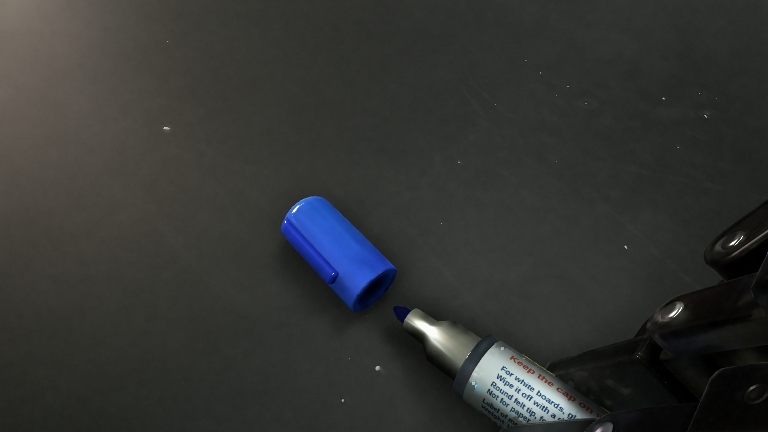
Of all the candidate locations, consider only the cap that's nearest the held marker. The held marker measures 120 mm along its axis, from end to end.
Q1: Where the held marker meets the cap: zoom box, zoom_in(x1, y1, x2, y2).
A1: zoom_in(290, 240, 450, 400)
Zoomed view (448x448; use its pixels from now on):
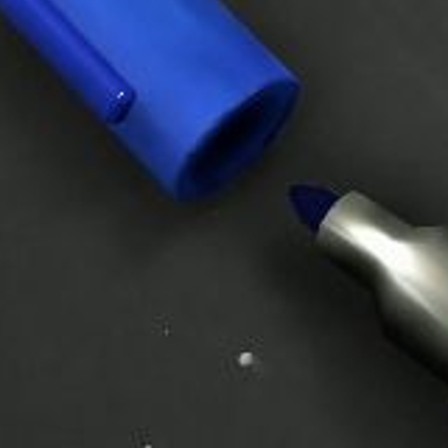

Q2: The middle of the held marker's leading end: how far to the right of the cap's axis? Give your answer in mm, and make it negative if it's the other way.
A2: 0

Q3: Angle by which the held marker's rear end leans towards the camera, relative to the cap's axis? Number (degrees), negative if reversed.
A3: 9

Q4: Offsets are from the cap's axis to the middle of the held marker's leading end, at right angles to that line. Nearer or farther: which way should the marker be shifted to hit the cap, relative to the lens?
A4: Nearer

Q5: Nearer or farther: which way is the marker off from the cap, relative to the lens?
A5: Farther

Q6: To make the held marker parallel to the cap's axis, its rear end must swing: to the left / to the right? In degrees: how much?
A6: 10° left

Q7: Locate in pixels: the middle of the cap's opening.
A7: (238, 140)

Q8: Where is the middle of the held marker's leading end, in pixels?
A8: (291, 189)

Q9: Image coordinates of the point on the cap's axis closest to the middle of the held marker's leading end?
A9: (284, 188)

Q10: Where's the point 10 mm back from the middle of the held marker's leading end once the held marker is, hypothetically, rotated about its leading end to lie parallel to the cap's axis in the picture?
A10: (359, 259)

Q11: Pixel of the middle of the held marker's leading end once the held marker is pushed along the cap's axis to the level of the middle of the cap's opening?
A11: (246, 142)
